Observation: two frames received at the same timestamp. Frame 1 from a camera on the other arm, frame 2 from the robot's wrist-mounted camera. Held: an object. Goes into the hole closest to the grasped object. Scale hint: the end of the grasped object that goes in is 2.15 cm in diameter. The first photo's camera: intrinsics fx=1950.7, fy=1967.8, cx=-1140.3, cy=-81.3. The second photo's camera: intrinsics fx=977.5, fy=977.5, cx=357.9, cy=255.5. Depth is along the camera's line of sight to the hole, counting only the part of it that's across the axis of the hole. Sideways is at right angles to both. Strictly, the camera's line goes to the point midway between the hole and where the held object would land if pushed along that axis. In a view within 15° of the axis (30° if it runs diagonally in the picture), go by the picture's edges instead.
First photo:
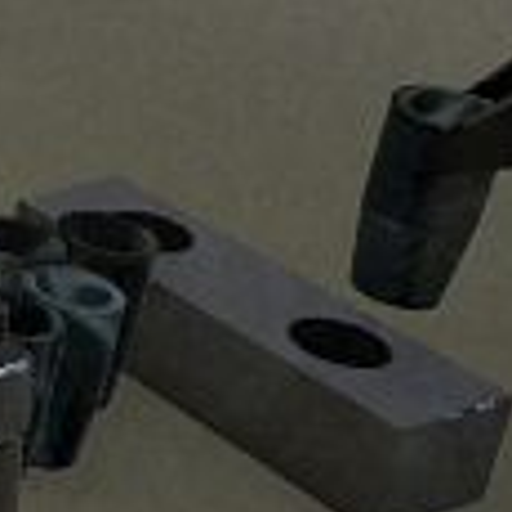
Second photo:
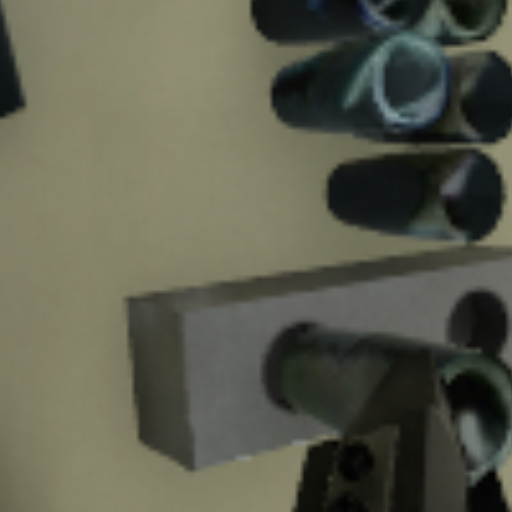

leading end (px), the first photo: (394, 288)
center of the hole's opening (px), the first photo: (339, 342)
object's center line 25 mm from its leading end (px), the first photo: (421, 204)
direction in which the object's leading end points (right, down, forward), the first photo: [0.06, 0.91, 0.41]
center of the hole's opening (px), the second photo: (303, 367)
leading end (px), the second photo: (316, 370)
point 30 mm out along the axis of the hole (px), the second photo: (374, 388)
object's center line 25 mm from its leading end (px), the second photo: (383, 391)
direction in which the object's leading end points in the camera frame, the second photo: [-0.56, -0.06, 0.83]
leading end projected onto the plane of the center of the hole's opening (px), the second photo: (257, 353)
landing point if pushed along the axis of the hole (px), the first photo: (368, 374)

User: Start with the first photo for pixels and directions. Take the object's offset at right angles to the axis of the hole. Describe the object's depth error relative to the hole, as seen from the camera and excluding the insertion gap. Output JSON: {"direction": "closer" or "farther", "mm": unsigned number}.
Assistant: {"direction": "closer", "mm": 12}

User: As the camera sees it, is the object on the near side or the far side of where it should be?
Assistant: the near side

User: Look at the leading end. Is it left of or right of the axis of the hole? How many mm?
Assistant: 8 mm right

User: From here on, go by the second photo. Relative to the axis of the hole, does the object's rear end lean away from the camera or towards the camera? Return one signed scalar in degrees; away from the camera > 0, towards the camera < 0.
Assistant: -1

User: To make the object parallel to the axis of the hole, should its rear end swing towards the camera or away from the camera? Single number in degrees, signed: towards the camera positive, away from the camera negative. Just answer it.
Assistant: -1
